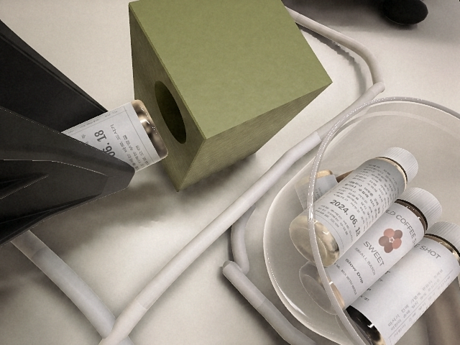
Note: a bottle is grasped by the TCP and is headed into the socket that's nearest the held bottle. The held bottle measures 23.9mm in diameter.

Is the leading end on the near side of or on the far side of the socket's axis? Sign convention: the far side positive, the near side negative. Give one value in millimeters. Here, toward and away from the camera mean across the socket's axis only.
3.7
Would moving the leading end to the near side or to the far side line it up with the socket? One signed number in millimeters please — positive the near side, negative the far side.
3.7
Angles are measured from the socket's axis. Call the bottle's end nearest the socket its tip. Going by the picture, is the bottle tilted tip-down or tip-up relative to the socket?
tip-up
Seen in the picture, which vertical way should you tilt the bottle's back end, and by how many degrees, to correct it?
Up, 3°
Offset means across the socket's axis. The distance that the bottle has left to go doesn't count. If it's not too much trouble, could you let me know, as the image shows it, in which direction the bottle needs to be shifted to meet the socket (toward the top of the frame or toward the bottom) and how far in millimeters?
Toward the top of the frame, 2.7 mm
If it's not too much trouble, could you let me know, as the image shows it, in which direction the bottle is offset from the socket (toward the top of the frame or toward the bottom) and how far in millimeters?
Toward the bottom of the frame, 2.7 mm
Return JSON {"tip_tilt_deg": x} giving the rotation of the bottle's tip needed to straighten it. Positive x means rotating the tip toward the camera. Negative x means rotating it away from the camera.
{"tip_tilt_deg": -11}
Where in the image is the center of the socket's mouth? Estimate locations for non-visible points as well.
(169,113)
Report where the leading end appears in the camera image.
(155,127)
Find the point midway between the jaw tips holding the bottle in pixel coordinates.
(118,147)
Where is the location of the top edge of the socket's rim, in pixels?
(156,81)
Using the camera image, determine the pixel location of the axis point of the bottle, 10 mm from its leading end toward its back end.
(131,138)
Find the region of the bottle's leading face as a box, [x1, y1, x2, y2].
[140, 98, 169, 154]
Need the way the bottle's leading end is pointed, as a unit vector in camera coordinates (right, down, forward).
[0.87, -0.46, 0.17]
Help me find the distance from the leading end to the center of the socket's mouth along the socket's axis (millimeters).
6.2
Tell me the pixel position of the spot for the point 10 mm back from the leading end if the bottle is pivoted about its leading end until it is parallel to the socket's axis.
(130,137)
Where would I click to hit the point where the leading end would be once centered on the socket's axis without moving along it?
(154,119)
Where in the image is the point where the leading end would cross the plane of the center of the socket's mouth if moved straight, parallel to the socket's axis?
(170,121)
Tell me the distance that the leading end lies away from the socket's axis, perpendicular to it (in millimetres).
4.6
